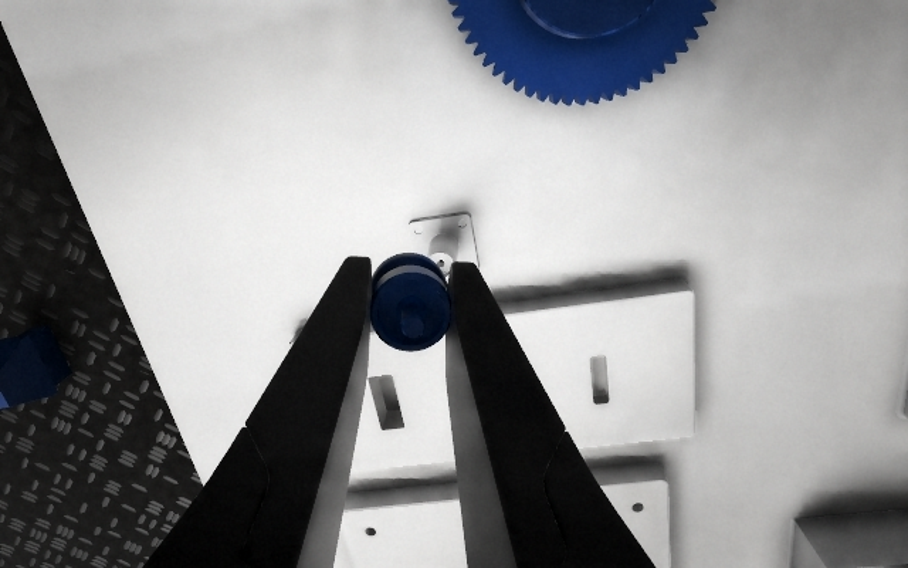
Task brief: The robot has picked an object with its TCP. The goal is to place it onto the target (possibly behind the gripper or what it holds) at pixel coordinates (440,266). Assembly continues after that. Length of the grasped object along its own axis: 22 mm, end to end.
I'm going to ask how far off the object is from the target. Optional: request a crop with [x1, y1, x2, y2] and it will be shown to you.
[250, 110, 530, 390]
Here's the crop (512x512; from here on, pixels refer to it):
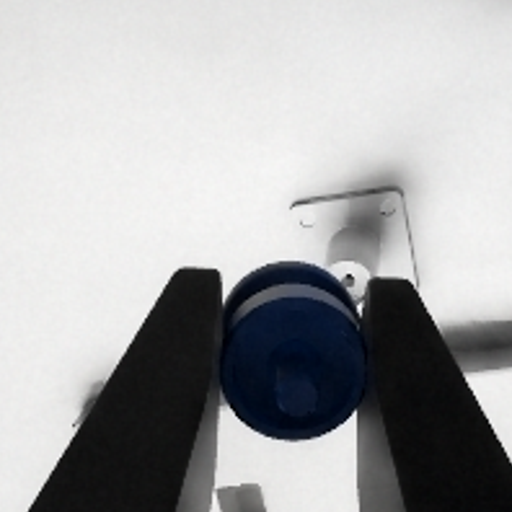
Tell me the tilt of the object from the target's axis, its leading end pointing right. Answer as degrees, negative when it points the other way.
-7
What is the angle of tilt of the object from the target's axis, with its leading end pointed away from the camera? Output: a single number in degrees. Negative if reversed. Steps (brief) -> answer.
Leading end at (289, 329)
20 mm back along its center line: (297, 388)
If it were straight, that would be at (260, 422)
The difference has a component of 39.3 px closer to the camera
At about 10.38 px/mm, that's 39.3 / 10.38 = 3.8 mm
Its back end leans asin(3.8 / 20) = 11° that way, so its leading end points farther from the camera
Answer: 11
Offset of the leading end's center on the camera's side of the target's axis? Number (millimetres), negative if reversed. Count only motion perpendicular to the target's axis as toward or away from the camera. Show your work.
Leading end at (289, 329), target at (347, 286)
Gap along the axis ≈ 36.1 mm
Pushed straight on, it lands at (322, 224)
Its miss has a component of 54.1 px closer to the camera
Scale that way ≈ 6.79 px/mm
Offset = 54.1 / 6.79 = 8.0 mm
Answer: 8.0
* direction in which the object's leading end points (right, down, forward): [-0.11, -0.24, 0.96]
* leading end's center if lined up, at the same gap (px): (323, 407)
